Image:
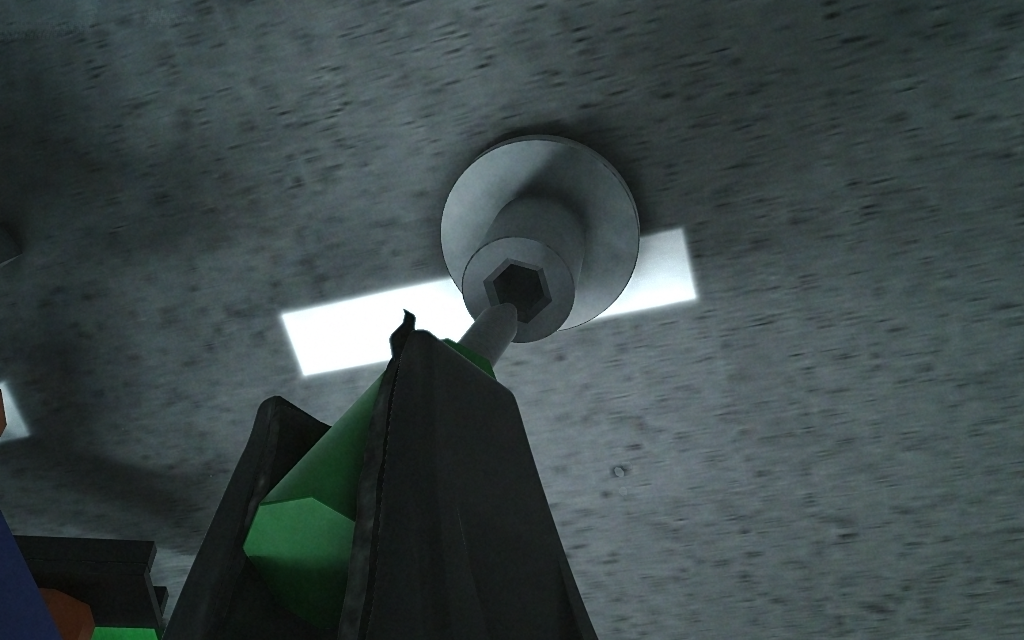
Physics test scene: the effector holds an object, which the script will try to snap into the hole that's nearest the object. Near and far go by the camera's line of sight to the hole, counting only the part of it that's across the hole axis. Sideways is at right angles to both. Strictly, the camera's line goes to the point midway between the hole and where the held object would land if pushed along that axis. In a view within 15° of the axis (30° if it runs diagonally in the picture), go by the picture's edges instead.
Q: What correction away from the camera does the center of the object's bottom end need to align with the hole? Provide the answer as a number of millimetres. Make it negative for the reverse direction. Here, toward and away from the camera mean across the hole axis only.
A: 0.9
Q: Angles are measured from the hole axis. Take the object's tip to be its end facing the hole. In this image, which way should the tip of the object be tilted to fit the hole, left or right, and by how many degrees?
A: Left, 6.8 degrees
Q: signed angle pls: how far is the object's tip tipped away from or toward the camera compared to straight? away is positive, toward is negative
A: -3.2°
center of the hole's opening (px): [517, 291]
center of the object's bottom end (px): [508, 310]
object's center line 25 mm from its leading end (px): [463, 370]
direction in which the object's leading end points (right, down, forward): [0.27, -0.37, 0.89]
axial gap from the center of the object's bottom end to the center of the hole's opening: 12.4 mm
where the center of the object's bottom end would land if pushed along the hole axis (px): [518, 286]
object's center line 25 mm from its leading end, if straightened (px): [484, 370]
